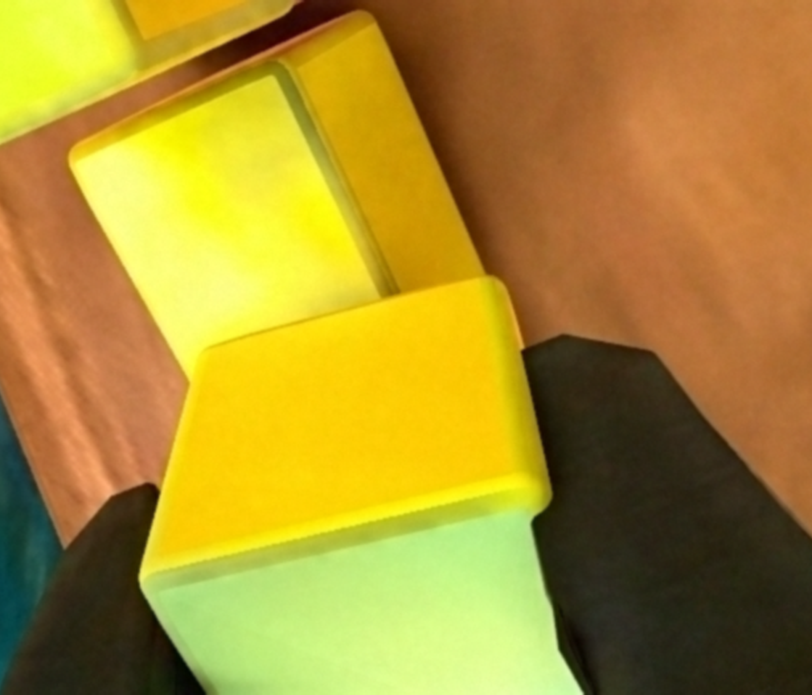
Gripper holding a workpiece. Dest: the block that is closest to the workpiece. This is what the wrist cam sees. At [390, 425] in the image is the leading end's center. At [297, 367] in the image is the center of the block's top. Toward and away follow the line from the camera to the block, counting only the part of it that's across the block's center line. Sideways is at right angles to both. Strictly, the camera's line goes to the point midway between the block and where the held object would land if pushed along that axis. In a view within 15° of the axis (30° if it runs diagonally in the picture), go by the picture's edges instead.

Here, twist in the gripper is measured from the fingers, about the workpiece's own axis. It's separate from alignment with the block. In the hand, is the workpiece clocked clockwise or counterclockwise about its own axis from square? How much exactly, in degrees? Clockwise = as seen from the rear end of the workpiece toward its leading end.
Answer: 8° clockwise

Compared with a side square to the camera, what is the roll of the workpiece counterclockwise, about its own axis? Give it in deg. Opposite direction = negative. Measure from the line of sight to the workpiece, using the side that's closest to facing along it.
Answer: 16

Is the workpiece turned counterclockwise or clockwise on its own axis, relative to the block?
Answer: Clockwise

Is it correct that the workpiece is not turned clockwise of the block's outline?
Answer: No

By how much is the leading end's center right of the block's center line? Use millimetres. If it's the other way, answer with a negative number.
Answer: 11.3

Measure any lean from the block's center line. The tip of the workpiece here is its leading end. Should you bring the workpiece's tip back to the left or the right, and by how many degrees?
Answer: The right, 17°

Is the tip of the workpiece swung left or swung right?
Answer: It's swung left.
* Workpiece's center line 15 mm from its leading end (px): [391, 534]
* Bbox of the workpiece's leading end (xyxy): [190, 259, 566, 559]
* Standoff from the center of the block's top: 8.2 mm
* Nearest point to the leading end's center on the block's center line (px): [267, 406]
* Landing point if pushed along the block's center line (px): [412, 384]
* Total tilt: 18°
